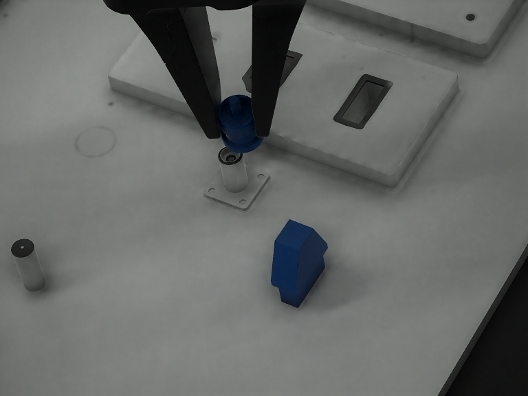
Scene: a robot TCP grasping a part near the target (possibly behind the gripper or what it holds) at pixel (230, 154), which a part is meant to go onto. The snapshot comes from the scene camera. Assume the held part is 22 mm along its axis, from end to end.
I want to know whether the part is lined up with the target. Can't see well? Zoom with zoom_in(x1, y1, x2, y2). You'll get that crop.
zoom_in(200, 60, 320, 180)
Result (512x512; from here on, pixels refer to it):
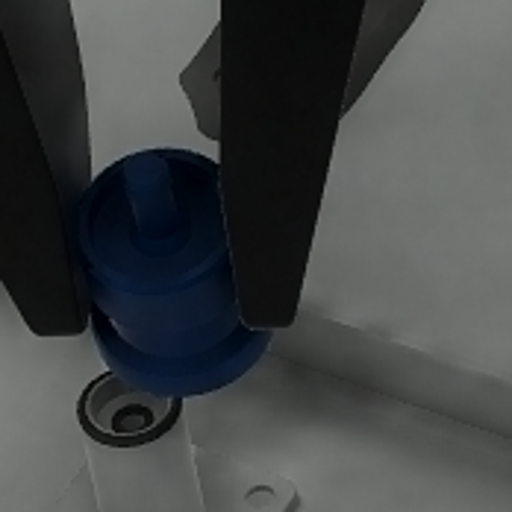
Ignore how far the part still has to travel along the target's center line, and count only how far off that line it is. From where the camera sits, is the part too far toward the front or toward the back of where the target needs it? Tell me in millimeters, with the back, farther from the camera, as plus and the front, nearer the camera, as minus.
-2 mm
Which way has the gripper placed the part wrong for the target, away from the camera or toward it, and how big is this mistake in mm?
Toward the camera, 2 mm.
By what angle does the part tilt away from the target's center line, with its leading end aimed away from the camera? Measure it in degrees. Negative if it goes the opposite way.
10
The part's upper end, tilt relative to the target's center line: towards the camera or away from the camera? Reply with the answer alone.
towards
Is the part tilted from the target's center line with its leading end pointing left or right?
right
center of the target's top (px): (128, 402)
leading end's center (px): (185, 321)
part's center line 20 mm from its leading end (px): (146, 186)
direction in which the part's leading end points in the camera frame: [0.14, 0.49, 0.86]
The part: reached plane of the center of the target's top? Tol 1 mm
no
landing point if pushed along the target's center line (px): (202, 405)
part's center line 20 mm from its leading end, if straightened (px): (150, 150)
